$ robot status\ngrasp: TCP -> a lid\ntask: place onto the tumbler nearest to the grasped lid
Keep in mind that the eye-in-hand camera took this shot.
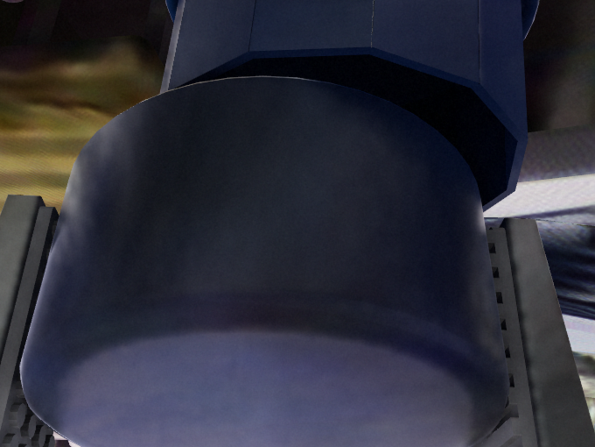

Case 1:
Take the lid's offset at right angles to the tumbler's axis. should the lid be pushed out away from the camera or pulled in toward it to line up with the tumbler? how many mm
pulled in toward the camera, 6.5 mm
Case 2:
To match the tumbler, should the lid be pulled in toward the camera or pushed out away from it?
Pulled in
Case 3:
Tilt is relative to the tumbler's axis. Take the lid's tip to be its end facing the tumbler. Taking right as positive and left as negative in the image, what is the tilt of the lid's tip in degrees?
-3.3°
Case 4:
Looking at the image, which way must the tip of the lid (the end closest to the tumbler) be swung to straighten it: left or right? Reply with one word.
right
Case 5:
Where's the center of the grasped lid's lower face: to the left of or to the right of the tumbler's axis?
Left
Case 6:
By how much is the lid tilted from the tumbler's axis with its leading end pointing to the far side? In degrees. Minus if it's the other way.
+10.5
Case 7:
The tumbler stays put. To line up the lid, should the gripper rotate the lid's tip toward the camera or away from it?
Rotate the tip 10.5° toward the camera.
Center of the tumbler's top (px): (335, 168)
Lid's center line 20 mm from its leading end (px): (270, 334)
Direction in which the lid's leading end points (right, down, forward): [0.02, -0.83, 0.55]
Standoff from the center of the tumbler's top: 8.2 mm
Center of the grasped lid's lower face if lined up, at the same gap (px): (331, 213)
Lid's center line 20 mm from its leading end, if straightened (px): (262, 343)
